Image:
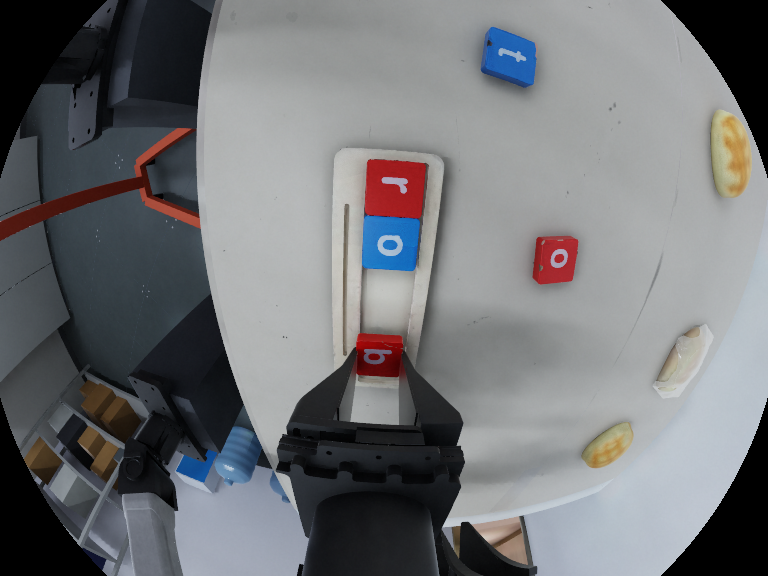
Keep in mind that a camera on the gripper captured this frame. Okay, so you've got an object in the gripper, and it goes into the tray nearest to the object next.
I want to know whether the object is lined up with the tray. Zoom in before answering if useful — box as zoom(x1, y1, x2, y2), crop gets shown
zoom(260, 180, 530, 450)
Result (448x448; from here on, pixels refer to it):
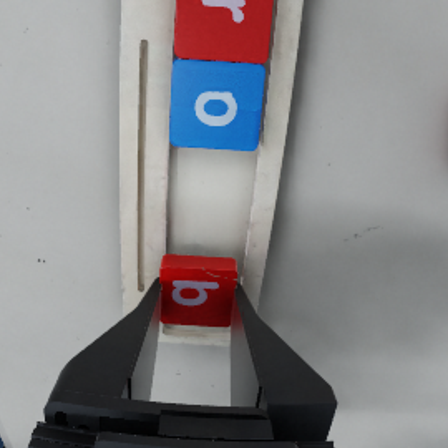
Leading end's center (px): [197, 285]
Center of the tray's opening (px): [205, 251]
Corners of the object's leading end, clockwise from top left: [161, 253], [237, 257], [230, 314], [161, 310]
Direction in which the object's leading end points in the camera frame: [0.01, -0.43, 0.91]
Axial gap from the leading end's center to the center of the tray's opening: 2.1 mm
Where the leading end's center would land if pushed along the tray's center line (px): [197, 282]
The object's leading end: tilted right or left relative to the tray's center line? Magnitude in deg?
0 deg
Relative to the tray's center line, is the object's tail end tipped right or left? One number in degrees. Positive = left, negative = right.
0
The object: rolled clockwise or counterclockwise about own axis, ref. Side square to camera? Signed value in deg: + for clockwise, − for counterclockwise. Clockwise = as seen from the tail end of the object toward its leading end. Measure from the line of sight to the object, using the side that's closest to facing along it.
+1
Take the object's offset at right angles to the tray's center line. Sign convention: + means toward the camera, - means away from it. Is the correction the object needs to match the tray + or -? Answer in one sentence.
The correction is +.
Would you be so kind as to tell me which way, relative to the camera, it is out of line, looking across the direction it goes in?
Away from the camera
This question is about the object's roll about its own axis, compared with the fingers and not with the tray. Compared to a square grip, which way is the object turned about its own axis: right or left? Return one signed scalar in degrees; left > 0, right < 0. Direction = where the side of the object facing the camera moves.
+1
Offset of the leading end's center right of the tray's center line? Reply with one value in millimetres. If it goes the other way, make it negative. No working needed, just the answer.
-2.7
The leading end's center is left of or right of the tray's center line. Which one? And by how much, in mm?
Left, 2.7 mm
